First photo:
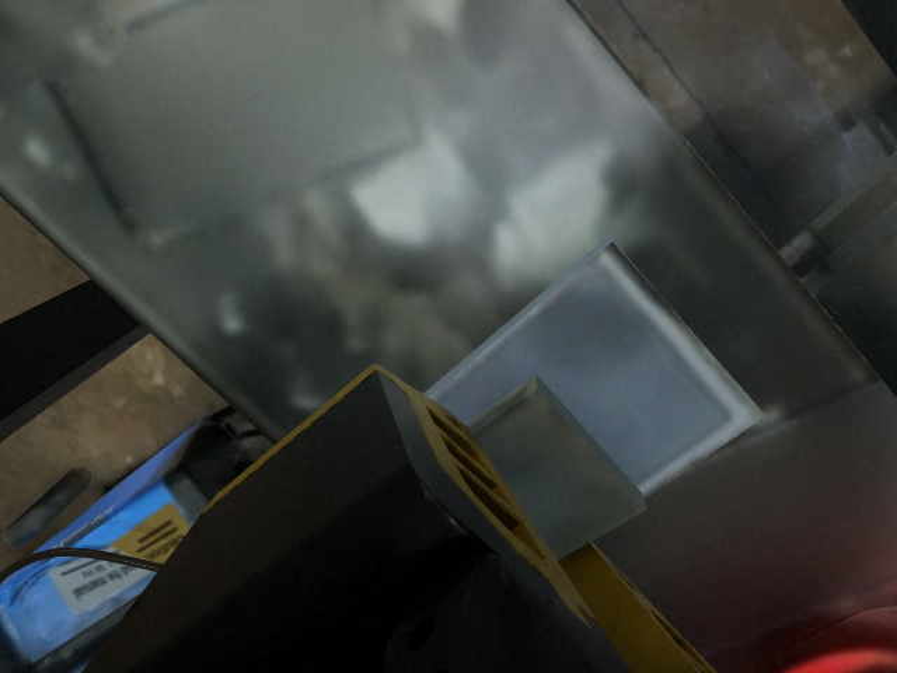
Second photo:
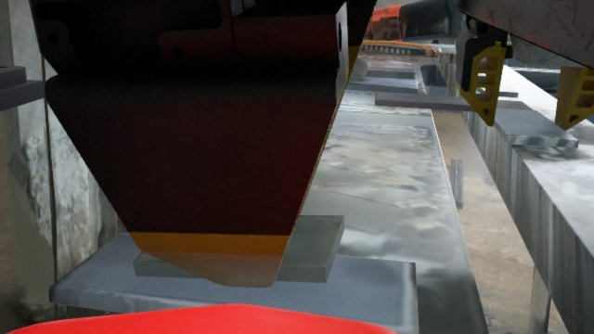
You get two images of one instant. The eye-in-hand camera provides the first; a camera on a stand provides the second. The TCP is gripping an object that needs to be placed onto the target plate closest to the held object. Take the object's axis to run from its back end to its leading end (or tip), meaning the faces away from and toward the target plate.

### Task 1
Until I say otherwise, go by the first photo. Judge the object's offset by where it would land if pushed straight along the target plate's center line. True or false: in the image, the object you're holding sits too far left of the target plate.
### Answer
True
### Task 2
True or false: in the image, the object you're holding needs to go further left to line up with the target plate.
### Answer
False
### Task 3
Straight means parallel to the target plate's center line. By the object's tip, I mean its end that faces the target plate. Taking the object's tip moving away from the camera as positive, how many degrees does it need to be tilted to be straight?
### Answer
8°
